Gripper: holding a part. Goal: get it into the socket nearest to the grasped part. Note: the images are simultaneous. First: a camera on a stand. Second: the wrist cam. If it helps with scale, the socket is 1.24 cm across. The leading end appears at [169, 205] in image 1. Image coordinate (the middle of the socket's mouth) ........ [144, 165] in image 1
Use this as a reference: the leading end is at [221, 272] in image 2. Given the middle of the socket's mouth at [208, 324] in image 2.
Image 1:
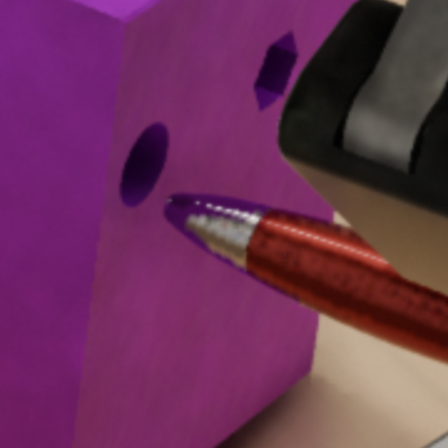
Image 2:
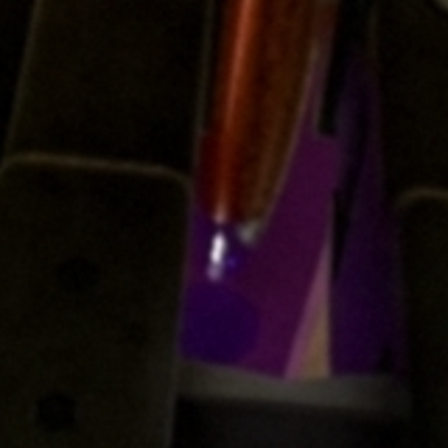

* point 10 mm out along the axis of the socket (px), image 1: [206, 190]
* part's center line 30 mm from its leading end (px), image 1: [358, 280]
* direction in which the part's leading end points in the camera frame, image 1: [-0.84, -0.33, 0.43]
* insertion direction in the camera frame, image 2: [-0.06, 0.68, 0.73]
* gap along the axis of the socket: 4.5 mm
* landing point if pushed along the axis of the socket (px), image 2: [217, 295]
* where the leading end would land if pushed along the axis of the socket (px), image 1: [141, 193]
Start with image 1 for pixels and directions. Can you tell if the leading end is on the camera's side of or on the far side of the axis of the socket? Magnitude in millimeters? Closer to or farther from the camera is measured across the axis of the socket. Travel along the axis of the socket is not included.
far side, 2.7 mm
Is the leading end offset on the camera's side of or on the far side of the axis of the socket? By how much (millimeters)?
far side, 2.7 mm
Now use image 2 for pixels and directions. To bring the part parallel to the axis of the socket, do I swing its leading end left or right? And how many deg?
right, 0.1°
